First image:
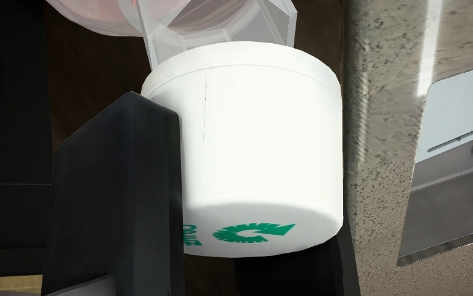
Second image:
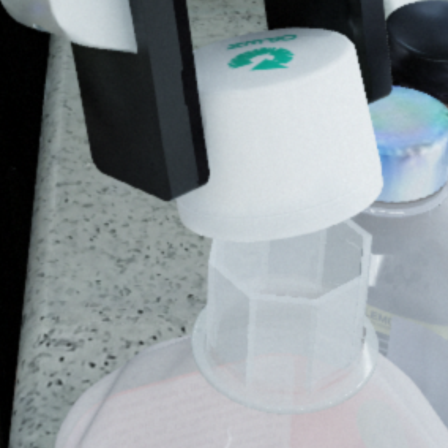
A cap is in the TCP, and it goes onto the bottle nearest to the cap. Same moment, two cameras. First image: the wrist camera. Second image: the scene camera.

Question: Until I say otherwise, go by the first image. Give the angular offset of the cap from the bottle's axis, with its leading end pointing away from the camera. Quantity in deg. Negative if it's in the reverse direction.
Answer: -10.3

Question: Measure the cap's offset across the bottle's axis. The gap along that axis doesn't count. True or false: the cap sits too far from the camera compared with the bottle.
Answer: True

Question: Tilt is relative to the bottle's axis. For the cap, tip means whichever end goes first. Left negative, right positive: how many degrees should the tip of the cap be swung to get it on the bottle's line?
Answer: -16.8°

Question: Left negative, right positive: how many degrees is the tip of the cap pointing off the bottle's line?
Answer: 16.8°

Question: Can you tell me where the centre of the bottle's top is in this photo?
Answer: (224, 48)

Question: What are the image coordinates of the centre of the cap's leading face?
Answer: (240, 99)

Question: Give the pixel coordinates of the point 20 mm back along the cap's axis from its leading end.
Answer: (242, 214)

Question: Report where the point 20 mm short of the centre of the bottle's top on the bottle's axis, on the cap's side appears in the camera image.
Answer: (256, 132)

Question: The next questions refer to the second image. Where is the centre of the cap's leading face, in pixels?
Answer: (280, 197)

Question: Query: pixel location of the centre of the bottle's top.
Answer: (291, 248)

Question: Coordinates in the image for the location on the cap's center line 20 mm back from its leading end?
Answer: (258, 78)

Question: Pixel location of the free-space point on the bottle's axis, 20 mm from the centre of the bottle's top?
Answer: (298, 150)

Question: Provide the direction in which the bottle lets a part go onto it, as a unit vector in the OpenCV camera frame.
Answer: [-0.03, 0.77, 0.63]

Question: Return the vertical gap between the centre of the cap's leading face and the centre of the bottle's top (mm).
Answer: 10.4 mm

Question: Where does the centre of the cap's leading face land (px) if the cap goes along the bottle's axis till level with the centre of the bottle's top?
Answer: (277, 247)

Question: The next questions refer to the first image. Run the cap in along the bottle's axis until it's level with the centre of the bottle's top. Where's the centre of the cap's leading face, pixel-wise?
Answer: (225, 58)

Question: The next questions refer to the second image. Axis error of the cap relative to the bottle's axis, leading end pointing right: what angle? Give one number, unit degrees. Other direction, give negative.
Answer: 13.2

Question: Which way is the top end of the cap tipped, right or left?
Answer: It's tipped left.
